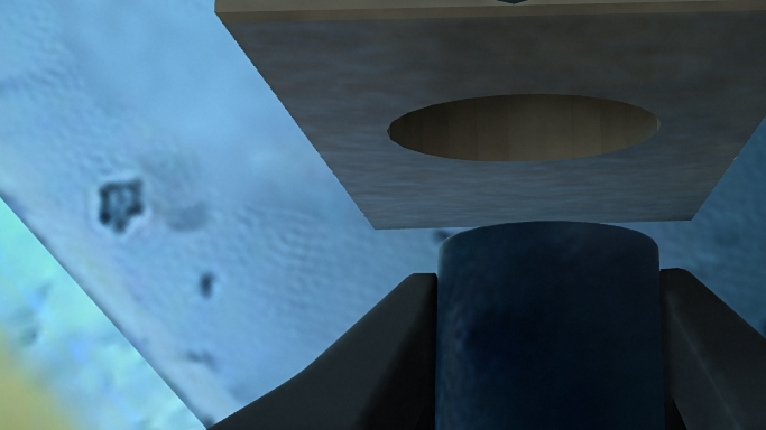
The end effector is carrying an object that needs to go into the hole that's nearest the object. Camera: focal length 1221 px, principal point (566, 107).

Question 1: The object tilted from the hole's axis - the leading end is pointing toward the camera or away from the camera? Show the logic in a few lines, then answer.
If it were straight, the object would be seen about 81° from end-on
It's seen about 77° from end-on
Its rear end leans 81 - 77 = 4° toward the camera, so its leading end points away from the camera
Answer: away
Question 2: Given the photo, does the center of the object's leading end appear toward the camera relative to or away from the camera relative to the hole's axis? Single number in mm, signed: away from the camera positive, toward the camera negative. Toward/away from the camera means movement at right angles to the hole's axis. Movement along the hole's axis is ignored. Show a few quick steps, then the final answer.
Leading end at (548, 245), hole at (524, 131)
Gap along the axis ≈ 11.0 mm
Pushed straight in, it lands at (545, 148)
Its miss has a component of 17.0 px away from the camera
Scale that way ≈ 2.21 px/mm
Offset = 17.0 / 2.21 = 7.7 mm
Answer: 7.7
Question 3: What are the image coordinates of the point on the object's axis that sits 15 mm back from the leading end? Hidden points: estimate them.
(549, 385)
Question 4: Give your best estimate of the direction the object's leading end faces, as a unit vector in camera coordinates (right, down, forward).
[-0.01, -0.94, 0.33]
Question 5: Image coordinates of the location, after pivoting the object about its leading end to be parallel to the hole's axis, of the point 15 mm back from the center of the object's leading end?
(552, 386)
